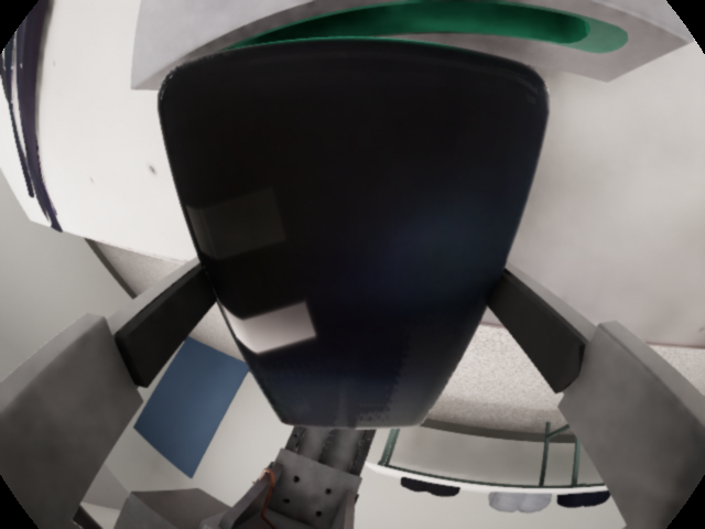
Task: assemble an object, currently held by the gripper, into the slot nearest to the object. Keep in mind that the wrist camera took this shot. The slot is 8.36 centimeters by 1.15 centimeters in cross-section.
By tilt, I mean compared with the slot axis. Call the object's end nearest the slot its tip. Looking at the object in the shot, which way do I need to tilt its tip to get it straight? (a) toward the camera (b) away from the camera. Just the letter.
b
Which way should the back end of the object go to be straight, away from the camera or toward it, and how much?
Toward the camera, 17 degrees.
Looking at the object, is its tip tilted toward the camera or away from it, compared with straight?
toward
